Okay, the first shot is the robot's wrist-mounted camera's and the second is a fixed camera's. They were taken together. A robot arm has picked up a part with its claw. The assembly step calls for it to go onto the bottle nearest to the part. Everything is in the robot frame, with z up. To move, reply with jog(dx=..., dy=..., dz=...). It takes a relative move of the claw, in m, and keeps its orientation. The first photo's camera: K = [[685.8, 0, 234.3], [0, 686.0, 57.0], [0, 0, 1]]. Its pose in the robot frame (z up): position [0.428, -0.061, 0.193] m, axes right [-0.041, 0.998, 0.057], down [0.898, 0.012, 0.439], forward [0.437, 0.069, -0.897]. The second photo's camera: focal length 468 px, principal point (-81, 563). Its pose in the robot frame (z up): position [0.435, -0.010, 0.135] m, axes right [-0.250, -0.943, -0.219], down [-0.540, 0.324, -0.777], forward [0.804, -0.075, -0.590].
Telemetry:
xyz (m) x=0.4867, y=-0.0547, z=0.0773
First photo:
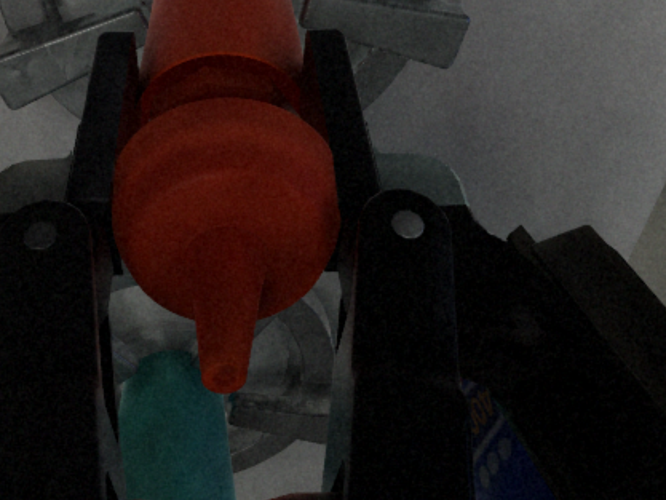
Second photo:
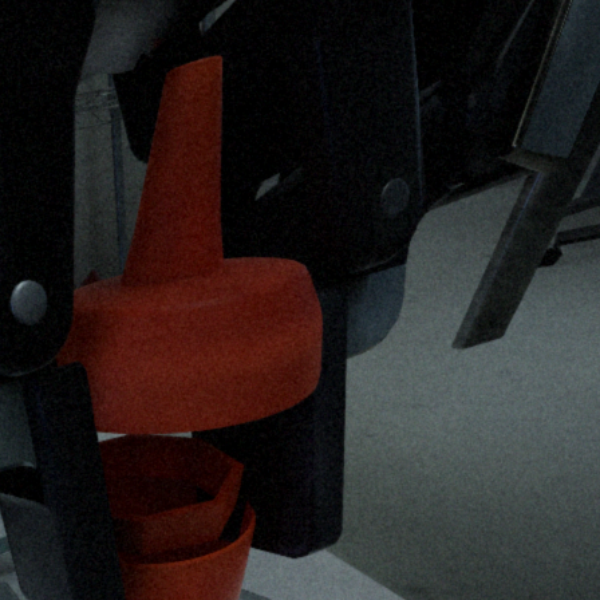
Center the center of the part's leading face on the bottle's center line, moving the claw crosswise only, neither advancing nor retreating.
jog(dx=0.0027, dy=0.0003, dz=0.0000)
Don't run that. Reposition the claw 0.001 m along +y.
jog(dx=0.0000, dy=0.0010, dz=0.0000)
